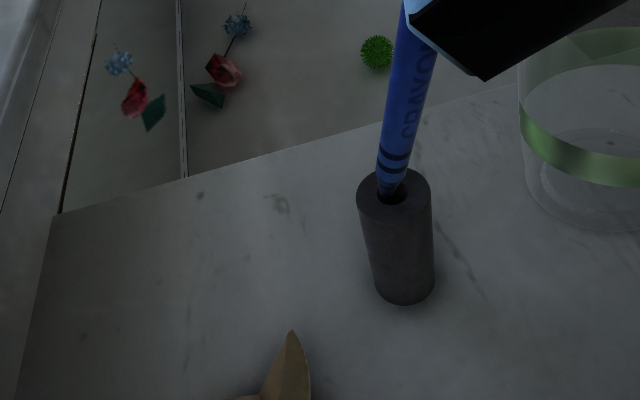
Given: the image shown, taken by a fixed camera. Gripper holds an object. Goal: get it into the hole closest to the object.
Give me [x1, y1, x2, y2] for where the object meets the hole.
[320, 100, 490, 270]
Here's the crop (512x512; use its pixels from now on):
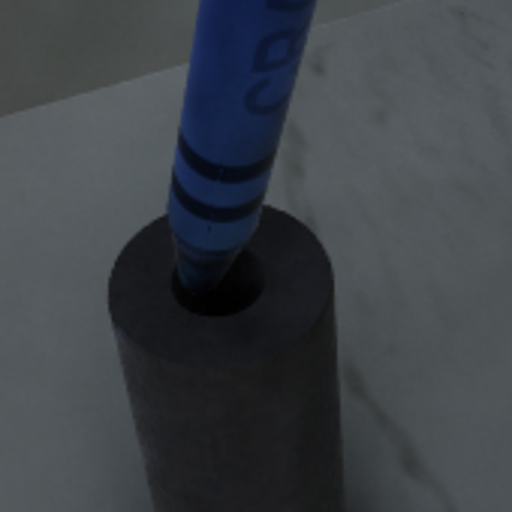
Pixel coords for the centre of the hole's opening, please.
(218, 280)
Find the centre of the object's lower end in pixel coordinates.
(198, 279)
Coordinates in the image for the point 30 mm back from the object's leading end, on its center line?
(238, 89)
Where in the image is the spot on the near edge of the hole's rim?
(223, 316)
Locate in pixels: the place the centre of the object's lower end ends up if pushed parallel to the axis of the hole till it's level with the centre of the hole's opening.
(202, 303)
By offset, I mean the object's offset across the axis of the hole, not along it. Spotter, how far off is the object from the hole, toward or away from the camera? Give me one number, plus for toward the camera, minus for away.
+2.6 mm
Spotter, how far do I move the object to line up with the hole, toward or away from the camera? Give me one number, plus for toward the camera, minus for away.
-2.6 mm
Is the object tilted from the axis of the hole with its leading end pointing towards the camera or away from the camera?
away
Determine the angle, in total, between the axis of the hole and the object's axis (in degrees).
17°
